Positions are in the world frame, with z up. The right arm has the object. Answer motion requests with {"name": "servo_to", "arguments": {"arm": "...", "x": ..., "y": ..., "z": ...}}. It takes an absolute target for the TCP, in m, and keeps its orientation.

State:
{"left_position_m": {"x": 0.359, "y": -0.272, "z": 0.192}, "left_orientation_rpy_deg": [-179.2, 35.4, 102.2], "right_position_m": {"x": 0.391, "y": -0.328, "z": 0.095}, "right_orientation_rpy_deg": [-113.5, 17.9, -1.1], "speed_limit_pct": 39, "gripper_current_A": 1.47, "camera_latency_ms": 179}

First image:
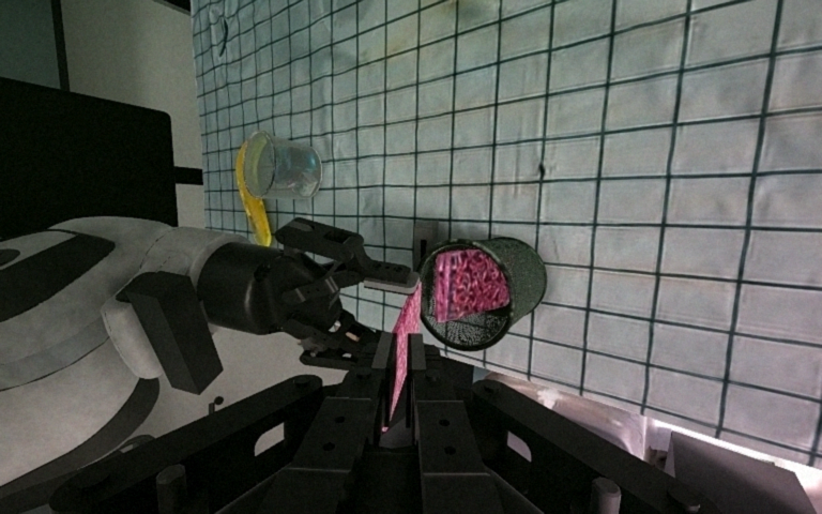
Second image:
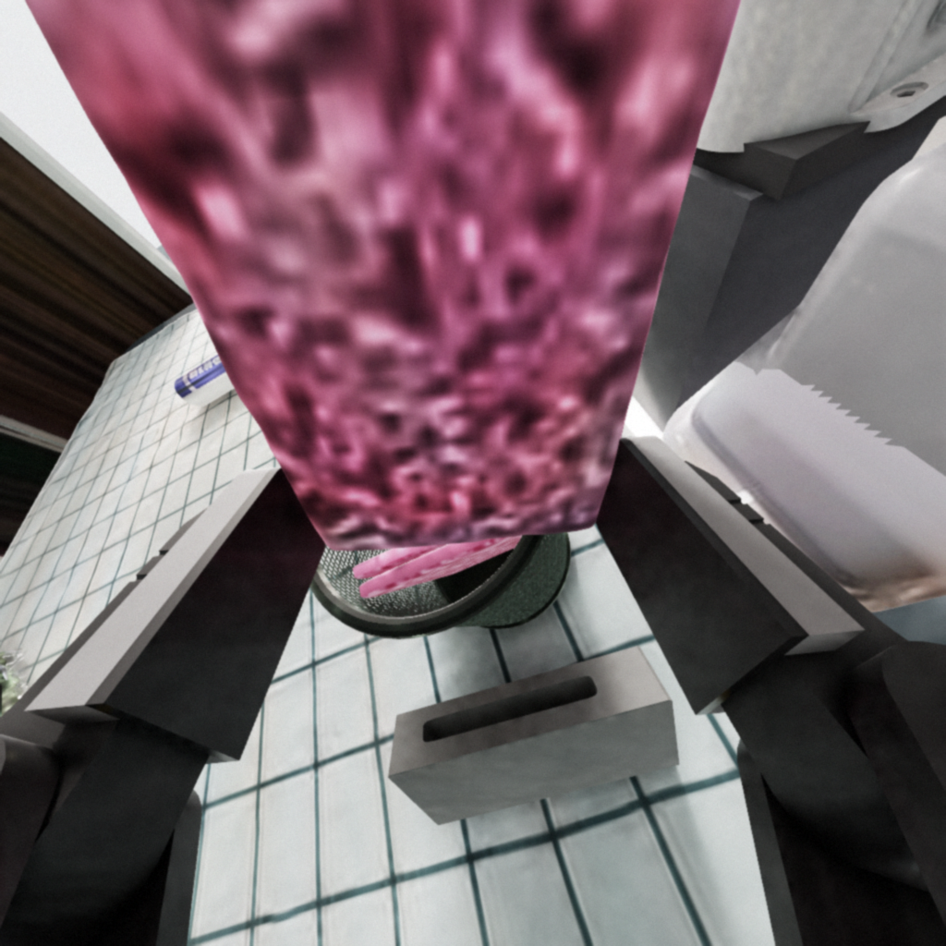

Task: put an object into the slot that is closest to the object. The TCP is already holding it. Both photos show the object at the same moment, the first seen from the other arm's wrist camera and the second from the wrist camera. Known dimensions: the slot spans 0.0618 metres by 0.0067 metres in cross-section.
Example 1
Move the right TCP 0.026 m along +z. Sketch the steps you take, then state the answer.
Now at {"x": 0.391, "y": -0.328, "z": 0.095}
Move by {"x": 0.000, "y": 0.000, "z": 0.026}
x: 0.391 + 0.000 = 0.391
y: -0.328 + 0.000 = -0.328
z: 0.095 + 0.026 = 0.121
So: {"name": "servo_to", "arguments": {"arm": "right", "x": 0.391, "y": -0.328, "z": 0.121}}
